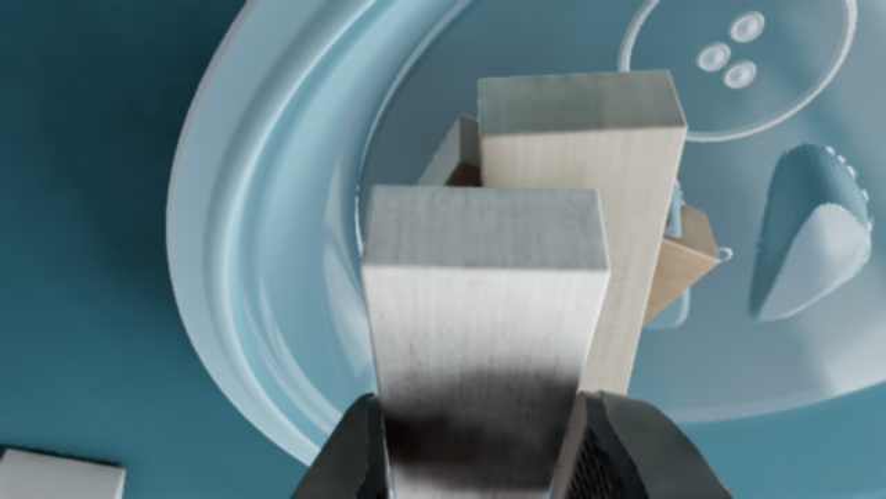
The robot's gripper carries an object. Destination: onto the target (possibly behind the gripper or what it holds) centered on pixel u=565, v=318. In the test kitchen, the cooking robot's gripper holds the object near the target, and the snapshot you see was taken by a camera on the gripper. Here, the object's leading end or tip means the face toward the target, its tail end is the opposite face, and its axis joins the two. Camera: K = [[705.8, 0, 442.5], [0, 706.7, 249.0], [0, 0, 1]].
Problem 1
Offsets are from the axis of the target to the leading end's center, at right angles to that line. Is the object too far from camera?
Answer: No
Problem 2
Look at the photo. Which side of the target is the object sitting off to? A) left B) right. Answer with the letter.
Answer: A
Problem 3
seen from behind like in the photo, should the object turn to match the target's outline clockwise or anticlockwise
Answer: anticlockwise
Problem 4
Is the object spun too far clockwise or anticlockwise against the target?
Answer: clockwise
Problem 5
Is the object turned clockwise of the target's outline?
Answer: Yes.
